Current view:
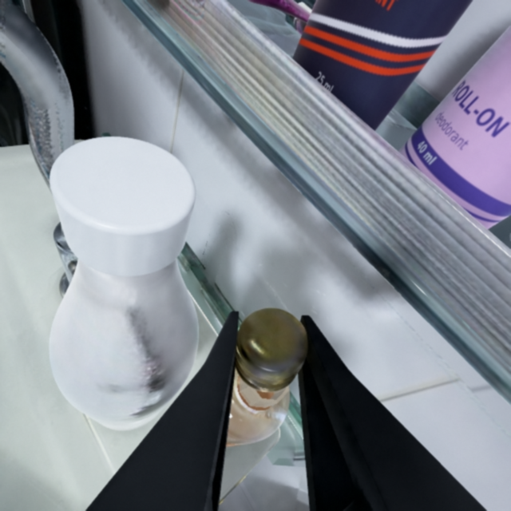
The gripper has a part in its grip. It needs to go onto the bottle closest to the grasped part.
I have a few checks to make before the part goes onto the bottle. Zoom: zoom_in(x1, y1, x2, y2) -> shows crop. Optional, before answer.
zoom_in(170, 290, 320, 440)
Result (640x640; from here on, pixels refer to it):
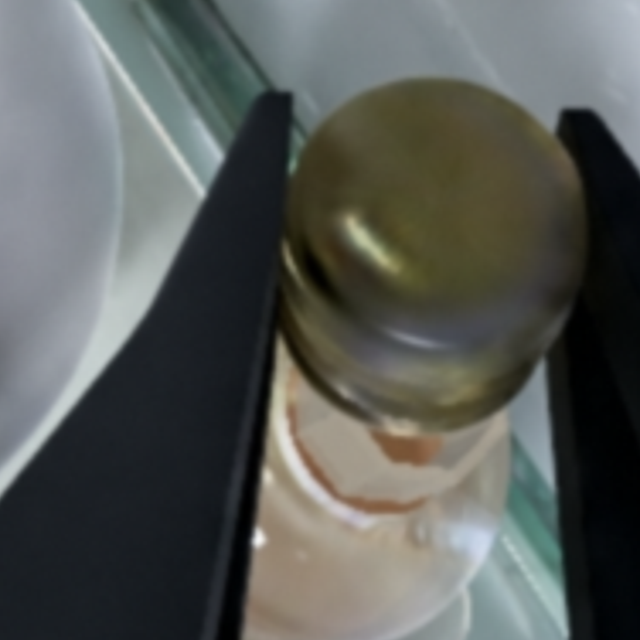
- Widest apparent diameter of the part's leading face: 286 px
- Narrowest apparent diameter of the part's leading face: 269 px
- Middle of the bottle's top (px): (422, 379)
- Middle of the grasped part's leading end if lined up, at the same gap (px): (510, 330)
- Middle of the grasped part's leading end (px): (412, 287)
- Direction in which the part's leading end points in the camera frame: [-0.09, 0.66, 0.74]
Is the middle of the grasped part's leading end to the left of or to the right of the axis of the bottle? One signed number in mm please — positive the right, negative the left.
-9.9
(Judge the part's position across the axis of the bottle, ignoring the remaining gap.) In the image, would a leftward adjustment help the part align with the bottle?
No
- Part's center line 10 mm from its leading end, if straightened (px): (455, 256)
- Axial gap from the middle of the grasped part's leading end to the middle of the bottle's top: 21.8 mm
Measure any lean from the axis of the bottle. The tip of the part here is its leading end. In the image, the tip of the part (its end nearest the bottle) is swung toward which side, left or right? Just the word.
right
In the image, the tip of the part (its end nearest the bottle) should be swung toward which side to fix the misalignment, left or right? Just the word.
left
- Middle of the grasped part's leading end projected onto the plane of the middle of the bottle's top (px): (336, 342)
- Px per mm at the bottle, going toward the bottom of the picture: 9.9
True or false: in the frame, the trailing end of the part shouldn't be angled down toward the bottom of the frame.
False
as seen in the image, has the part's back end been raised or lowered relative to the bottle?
it's been raised.
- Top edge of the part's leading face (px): (407, 159)
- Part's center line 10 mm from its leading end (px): (426, 242)
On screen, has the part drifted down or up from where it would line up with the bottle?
Up
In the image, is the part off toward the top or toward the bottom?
Top
